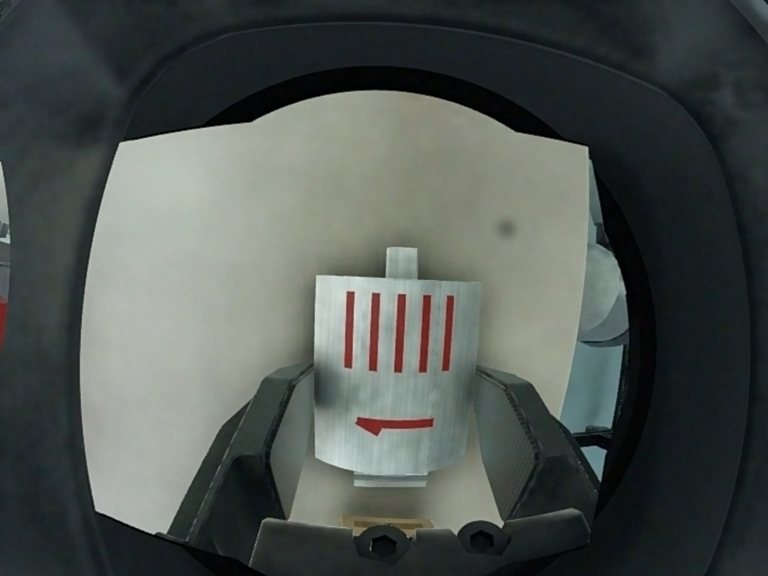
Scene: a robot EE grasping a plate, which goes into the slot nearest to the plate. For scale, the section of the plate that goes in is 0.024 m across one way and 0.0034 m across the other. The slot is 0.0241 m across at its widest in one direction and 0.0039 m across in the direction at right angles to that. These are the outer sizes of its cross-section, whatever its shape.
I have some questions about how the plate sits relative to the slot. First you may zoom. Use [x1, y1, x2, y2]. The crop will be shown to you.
[110, 146, 540, 576]
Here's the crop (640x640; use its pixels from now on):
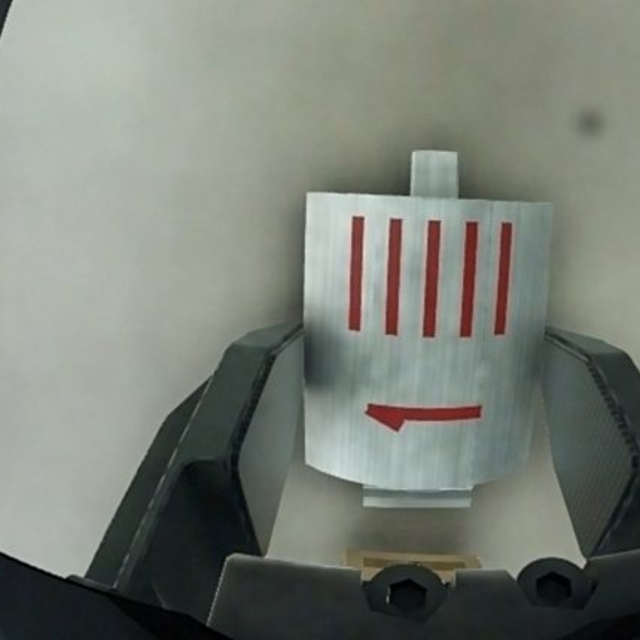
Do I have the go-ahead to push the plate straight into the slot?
Not yet. Tilt the plate's rear end 5° right and 8° away from the camera, pivoting on its leading end. Twist it 4° counterclockwise, as seen from its rear end. Shift the plate 2 mm right. Then push it straight in.
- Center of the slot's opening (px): (415, 565)
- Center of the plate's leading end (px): (416, 503)
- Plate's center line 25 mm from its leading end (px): (422, 407)
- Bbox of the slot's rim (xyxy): [364, 557, 466, 570]
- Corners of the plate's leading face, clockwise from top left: (363, 498), (468, 499), (470, 507), (362, 506)
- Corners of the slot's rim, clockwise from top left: (364, 557), (463, 562), (466, 570), (364, 566)
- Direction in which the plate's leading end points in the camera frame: [-0.04, 1.00, 0.03]
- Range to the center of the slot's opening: 12.8 cm
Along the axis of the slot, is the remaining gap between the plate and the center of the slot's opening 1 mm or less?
No
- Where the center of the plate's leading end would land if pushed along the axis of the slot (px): (405, 563)
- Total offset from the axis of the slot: 2 mm
